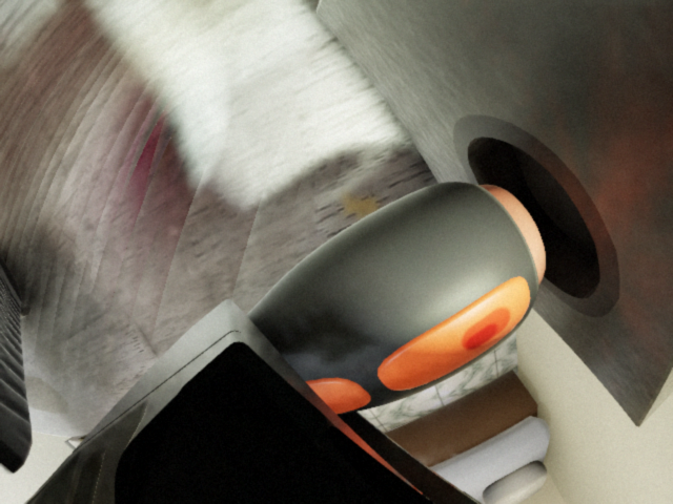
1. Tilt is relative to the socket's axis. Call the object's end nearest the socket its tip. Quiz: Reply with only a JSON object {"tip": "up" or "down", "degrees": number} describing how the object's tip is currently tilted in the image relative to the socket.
{"tip": "down", "degrees": 6}
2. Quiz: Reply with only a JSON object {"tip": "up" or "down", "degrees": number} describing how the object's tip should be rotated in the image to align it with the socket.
{"tip": "up", "degrees": 6}
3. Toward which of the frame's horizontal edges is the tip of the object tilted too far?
Toward the bottom edge
